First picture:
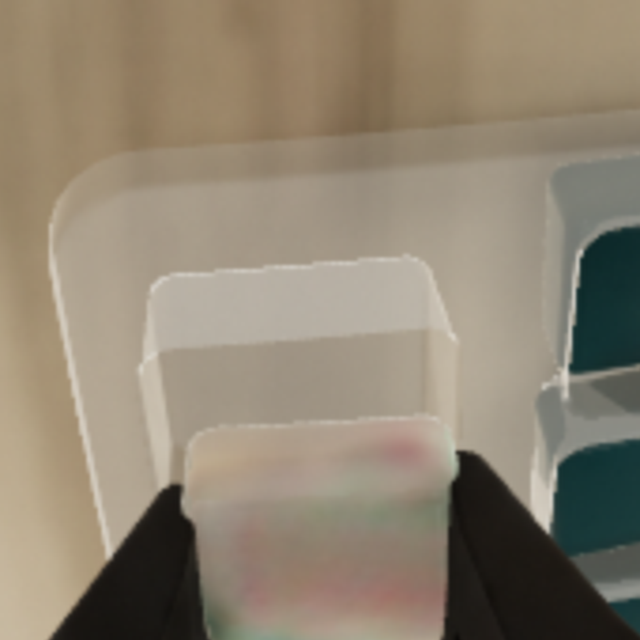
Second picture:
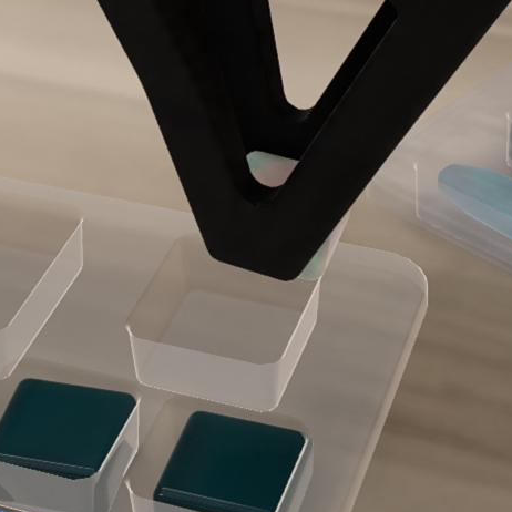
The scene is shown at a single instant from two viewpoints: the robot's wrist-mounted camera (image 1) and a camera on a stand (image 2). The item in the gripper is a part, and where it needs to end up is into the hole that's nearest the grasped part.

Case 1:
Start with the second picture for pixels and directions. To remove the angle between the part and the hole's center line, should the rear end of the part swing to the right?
no
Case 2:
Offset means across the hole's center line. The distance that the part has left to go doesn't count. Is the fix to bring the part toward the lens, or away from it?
Away from the lens, 3.8 mm.
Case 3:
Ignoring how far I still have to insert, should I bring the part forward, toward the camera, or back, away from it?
I should bring it back.
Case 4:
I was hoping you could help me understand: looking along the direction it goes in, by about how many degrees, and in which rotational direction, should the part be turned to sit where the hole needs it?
2° clockwise
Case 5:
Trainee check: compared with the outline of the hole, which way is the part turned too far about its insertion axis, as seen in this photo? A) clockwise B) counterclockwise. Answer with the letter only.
B
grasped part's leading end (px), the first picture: (325, 496)
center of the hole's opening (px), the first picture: (305, 446)
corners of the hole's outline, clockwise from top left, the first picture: (134, 353), (463, 327), (453, 521), (164, 546)
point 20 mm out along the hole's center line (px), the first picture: (326, 614)
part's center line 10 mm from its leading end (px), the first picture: (327, 583)
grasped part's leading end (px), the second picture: (279, 239)
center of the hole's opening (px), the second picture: (227, 295)
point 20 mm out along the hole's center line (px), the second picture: (224, 200)
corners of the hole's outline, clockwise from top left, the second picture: (183, 230), (328, 259), (276, 367), (120, 332)
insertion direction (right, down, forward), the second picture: [0.03, 0.80, 0.60]
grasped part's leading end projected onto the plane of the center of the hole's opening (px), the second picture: (279, 309)
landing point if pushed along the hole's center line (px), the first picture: (309, 374)
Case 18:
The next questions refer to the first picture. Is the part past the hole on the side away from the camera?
No
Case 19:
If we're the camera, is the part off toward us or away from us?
toward us
